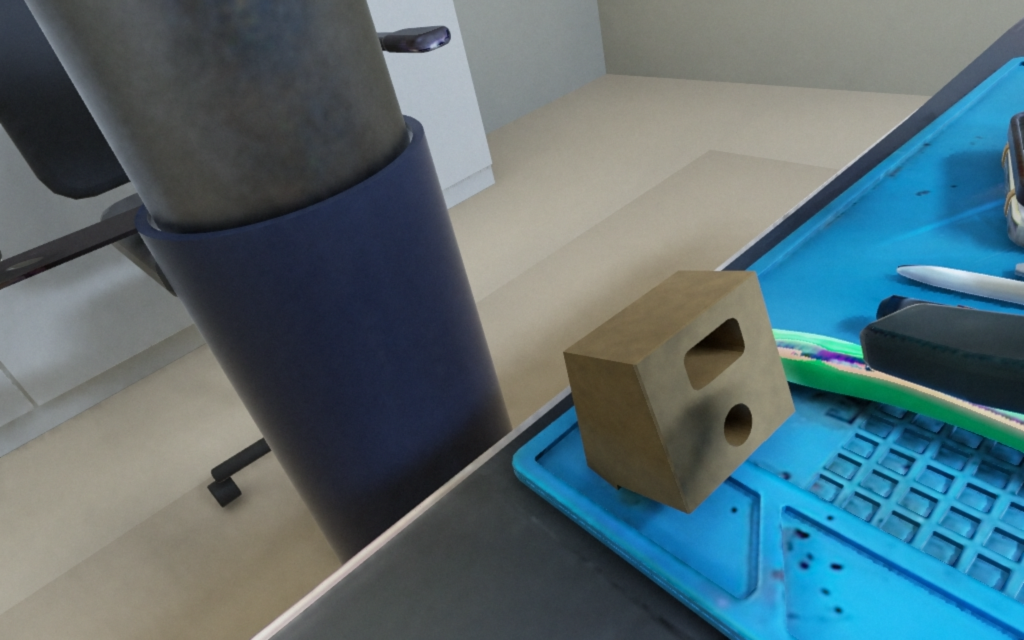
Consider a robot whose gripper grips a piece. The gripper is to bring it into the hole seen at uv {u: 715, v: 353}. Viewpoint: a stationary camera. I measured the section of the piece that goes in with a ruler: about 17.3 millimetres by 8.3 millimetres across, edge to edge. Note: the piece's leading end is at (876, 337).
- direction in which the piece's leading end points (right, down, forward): [-0.44, -0.14, 0.89]

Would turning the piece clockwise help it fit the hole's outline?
No.

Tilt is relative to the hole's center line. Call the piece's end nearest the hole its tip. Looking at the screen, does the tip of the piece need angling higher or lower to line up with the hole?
Lower

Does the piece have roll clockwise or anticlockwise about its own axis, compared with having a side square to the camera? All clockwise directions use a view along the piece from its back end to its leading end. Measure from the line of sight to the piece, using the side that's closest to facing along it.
anticlockwise

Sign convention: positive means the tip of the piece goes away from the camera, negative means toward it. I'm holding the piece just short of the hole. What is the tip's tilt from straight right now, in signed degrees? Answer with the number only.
6
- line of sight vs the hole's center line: 51°
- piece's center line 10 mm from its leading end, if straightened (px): (938, 343)
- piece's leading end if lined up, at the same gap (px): (869, 375)
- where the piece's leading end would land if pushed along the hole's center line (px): (720, 323)

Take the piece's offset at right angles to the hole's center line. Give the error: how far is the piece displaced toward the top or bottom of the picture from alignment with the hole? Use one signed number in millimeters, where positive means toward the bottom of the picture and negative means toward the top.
-6.7 mm

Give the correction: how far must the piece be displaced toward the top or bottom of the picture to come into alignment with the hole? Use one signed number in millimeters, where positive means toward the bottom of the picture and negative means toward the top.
+6.7 mm
